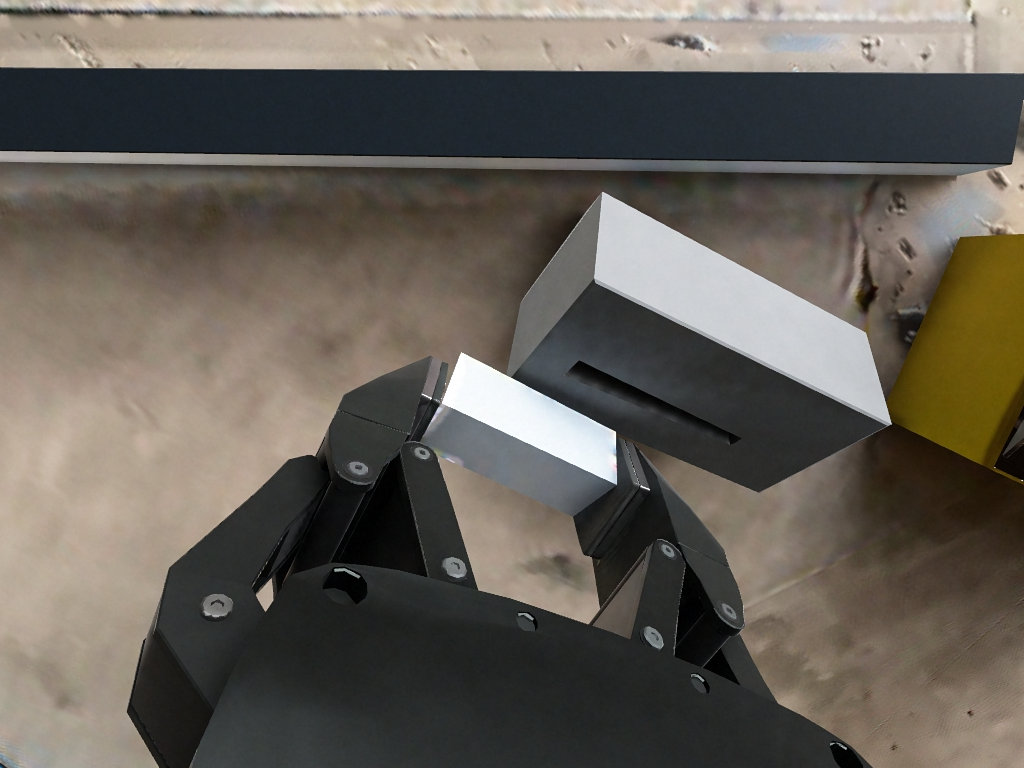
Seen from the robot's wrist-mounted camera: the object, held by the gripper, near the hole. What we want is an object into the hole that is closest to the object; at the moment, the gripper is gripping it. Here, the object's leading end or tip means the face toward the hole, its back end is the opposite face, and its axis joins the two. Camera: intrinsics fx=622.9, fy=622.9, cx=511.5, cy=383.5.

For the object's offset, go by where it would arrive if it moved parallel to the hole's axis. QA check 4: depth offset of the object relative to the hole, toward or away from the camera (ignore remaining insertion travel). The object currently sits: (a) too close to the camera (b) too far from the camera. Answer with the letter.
a
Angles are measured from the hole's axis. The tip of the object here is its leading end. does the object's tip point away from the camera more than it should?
yes
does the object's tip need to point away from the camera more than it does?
no
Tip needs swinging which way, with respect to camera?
Toward the camera.
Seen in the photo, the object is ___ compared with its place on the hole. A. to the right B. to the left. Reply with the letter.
B
